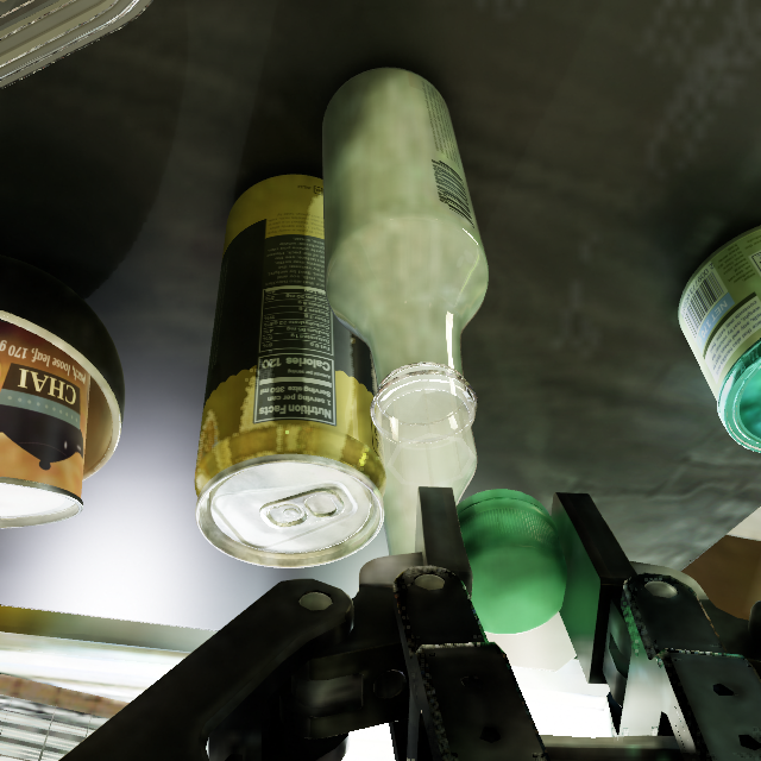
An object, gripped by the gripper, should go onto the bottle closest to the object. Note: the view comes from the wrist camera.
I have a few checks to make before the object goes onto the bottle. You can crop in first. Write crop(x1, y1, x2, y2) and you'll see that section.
crop(390, 350, 700, 660)
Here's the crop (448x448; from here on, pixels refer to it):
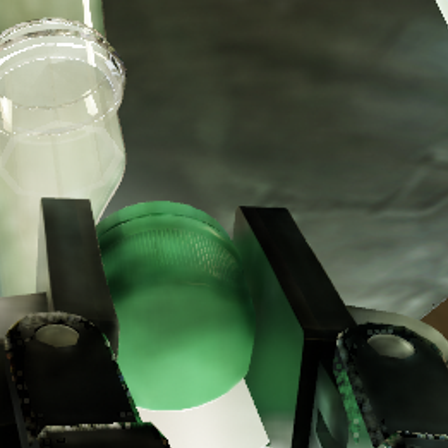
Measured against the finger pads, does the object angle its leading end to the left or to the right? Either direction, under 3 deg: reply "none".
none
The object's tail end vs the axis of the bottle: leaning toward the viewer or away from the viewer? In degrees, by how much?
toward, 20 deg
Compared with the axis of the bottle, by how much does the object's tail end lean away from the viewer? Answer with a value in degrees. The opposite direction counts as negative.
-20
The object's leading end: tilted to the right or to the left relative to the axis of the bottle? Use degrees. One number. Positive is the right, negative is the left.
0
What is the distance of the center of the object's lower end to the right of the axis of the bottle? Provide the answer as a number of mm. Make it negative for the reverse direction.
12.2
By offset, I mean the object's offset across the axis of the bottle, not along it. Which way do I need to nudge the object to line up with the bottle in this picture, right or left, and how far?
Left, 12.2 mm
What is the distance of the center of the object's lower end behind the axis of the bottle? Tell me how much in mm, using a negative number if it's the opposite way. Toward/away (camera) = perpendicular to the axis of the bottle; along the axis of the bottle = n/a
5.3
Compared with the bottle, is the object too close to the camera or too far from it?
Too far
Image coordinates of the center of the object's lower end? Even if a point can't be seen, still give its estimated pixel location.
(155, 268)
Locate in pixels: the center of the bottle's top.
(59, 162)
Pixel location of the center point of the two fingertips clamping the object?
(157, 261)
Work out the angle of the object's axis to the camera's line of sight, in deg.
38 deg
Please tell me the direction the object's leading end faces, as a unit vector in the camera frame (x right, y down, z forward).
[0.01, -0.44, 0.90]
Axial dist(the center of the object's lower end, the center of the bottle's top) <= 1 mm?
no
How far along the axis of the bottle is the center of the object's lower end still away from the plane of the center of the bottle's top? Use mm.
19.0 mm
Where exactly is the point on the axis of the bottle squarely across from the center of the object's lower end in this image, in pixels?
(72, 261)
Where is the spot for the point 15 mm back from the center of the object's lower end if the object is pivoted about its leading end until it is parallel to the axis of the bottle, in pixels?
(172, 356)
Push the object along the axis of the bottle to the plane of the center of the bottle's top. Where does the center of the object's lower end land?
(136, 170)
